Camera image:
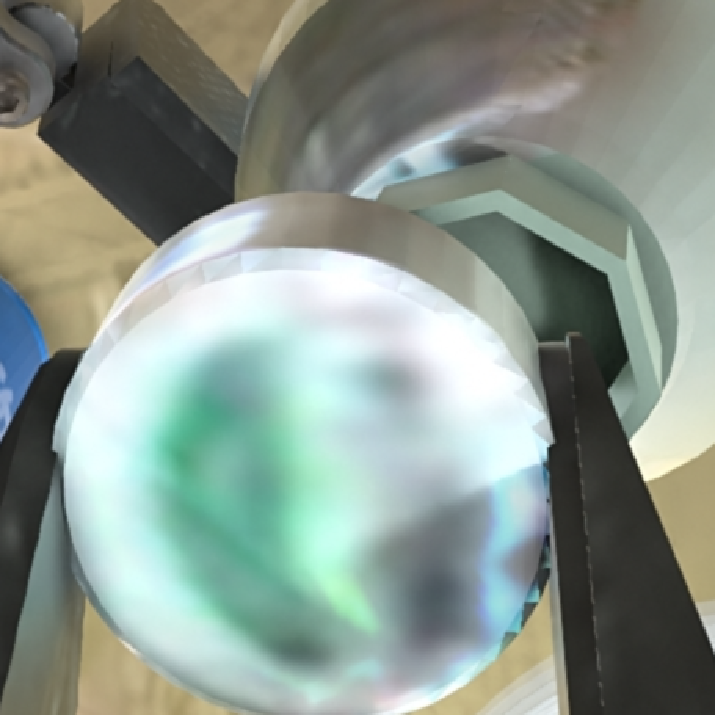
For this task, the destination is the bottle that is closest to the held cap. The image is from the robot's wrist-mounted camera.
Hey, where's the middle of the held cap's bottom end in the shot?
[319, 414]
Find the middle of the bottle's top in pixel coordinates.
[475, 365]
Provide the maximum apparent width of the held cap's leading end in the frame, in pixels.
465 px
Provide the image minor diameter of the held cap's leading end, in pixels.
428 px
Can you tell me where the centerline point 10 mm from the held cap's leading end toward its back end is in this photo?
[308, 475]
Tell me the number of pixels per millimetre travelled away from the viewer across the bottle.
13.6
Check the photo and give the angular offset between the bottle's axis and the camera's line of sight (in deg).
19°
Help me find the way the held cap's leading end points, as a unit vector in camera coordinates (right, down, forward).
[0.13, -0.29, 0.95]
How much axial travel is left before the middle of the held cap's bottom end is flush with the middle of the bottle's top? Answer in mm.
11 mm
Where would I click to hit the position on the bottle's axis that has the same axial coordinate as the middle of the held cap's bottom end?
[459, 421]
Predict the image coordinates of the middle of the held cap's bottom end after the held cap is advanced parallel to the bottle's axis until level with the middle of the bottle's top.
[344, 359]
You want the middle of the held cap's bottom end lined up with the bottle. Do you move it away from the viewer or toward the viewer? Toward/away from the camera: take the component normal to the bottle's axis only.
Toward
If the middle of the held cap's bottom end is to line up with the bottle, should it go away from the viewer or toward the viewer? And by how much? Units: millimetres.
Toward, 3 mm
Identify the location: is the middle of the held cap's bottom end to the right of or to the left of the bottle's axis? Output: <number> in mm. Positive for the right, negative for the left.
-9
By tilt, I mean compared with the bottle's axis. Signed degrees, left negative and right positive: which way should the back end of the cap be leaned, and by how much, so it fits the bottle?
-6°
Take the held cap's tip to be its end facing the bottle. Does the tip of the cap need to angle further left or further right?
Further right
